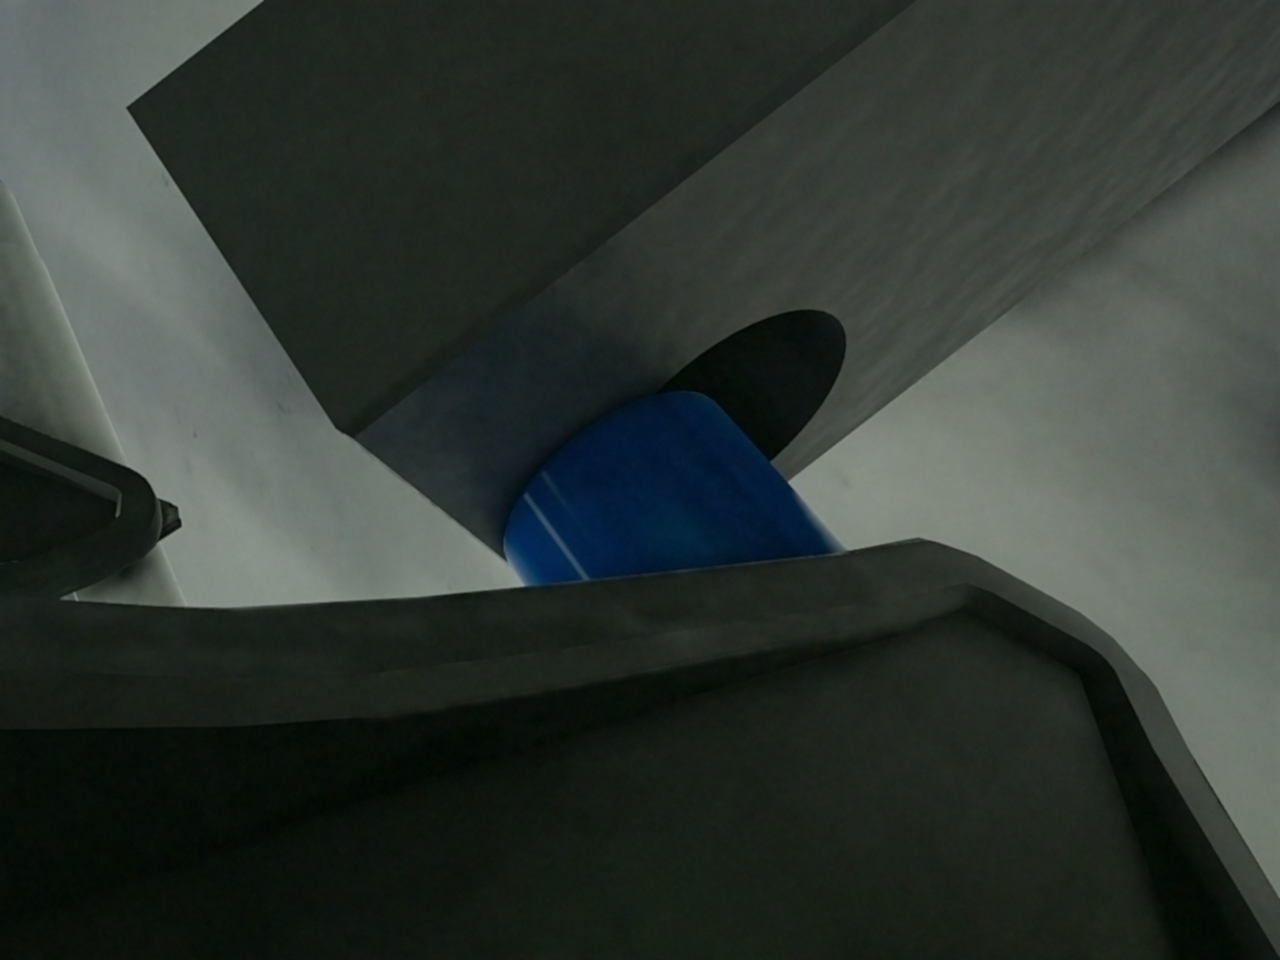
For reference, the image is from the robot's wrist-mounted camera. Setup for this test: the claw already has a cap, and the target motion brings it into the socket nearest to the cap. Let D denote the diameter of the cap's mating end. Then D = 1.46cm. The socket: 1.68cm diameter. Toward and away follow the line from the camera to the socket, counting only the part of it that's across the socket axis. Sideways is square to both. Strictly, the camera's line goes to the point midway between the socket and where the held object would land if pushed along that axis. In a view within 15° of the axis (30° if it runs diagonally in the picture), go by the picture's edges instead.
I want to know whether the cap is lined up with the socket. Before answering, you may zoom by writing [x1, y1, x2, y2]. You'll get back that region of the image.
[210, 0, 1000, 790]
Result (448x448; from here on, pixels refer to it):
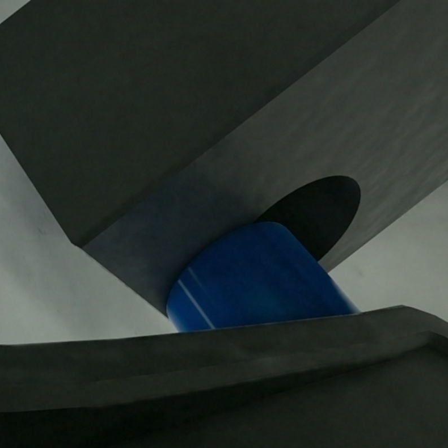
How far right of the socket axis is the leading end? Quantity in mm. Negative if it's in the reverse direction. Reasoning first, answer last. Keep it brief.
Leading end at (228, 274), socket at (292, 240)
Gap along the axis ≈ 0.1 mm
Pushed straight in, it lands at (227, 272)
Its miss has a component of 71.1 px left
Scale that way ≈ 10.34 px/mm
Offset = 71.1 / 10.34 = 6.9 mm
Final answer: -6.9
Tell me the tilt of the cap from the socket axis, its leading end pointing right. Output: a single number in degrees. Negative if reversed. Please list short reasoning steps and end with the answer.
Leading end at (228, 274)
10 mm back along its center line: (289, 354)
If it were straight, that would be at (289, 354)
The difference has a component of 0.4 px left
At about 11.2 px/mm, that's 0.4 / 11.2 = 0.0 mm
Its back end leans asin(0.0 / 10) = 0° that way
Final answer: 0
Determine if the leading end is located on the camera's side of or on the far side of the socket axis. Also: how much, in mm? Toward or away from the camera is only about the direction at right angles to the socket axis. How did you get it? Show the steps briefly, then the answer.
Leading end at (228, 274), socket at (292, 240)
Gap along the axis ≈ 0.1 mm
Pushed straight in, it lands at (227, 272)
Its miss has a component of 14.9 px towards the camera
Scale that way ≈ 4.46 px/mm
Offset = 14.9 / 4.46 = 3.3 mm
Final answer: Camera's side, 3.3 mm
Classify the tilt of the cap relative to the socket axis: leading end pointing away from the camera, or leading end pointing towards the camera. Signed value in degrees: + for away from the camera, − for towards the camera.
1
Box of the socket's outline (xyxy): [220, 175, 360, 298]
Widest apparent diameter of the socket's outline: 172 px
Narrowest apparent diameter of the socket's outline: 72 px
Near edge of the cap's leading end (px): (203, 247)
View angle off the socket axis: 65°
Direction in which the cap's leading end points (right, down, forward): [-0.55, -0.71, 0.44]
